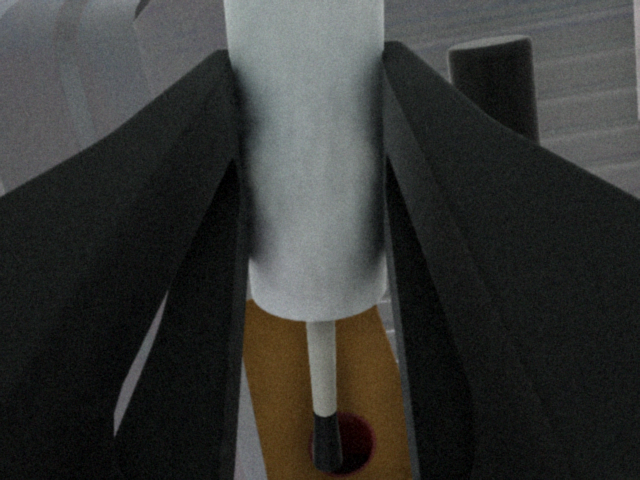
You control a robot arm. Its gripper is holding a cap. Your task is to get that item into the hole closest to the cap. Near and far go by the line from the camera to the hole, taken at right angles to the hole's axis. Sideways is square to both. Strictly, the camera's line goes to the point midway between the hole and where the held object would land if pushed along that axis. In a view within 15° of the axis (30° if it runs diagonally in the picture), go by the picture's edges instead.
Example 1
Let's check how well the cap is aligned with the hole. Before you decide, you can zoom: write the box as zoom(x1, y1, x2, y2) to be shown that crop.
zoom(230, 260, 450, 480)
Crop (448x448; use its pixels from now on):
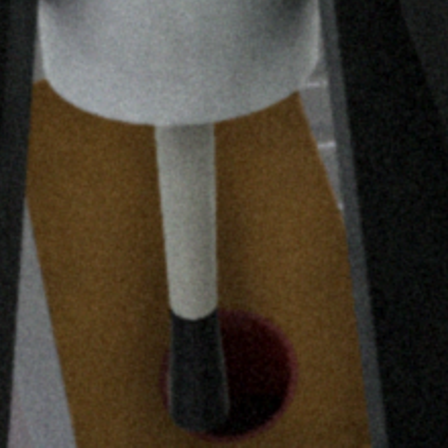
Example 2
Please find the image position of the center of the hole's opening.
(228, 374)
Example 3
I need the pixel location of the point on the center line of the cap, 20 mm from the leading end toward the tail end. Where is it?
(187, 191)
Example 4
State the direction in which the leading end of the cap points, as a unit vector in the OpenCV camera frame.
[0.04, 0.91, 0.42]
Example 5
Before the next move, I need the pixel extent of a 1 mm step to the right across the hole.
12.4
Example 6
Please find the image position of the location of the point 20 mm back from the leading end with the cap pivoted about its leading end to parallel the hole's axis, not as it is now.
(146, 294)
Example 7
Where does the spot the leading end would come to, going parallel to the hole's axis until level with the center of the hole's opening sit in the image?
(211, 440)
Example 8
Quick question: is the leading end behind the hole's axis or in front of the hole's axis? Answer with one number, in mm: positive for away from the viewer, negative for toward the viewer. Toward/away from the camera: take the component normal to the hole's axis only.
-5
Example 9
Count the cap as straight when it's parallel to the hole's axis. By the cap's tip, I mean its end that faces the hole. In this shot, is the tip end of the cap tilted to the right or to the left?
It's tilted to the left.
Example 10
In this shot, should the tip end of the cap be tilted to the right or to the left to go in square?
It should be tilted to the right.
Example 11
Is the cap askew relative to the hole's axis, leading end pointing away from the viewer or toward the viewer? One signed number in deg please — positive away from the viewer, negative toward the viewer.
-23
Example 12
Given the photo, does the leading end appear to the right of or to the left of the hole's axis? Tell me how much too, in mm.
Left, 3 mm
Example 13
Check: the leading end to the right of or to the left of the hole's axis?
Left
